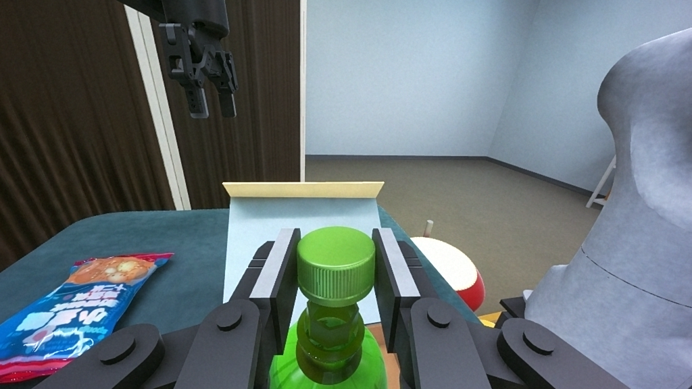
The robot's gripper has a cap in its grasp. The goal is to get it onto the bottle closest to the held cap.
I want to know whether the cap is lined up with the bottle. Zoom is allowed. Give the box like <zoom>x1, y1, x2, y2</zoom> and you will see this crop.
<zoom>250, 179, 460, 389</zoom>
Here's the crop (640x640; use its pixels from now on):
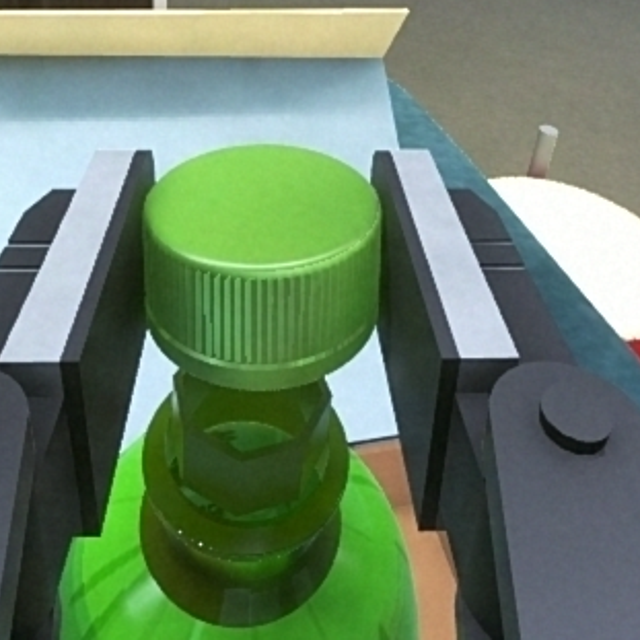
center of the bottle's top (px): (252, 385)
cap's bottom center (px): (262, 299)
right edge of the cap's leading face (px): (377, 302)
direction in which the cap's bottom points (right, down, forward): [-0.01, 0.94, 0.34]
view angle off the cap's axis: 50 degrees
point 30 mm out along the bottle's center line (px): (265, 230)
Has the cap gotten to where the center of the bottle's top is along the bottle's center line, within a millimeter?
no
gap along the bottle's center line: 24 mm
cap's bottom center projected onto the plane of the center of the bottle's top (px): (251, 425)
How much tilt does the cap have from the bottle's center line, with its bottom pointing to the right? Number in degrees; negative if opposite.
4
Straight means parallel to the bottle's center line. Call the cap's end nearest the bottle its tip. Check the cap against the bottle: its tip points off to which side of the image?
Right
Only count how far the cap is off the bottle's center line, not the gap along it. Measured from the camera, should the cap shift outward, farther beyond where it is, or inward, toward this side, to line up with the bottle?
Outward
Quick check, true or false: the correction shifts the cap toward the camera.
False
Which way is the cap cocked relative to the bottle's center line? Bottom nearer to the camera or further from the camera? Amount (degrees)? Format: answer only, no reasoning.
5 degrees nearer
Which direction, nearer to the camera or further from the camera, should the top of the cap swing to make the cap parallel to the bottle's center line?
nearer
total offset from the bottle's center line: 7 mm
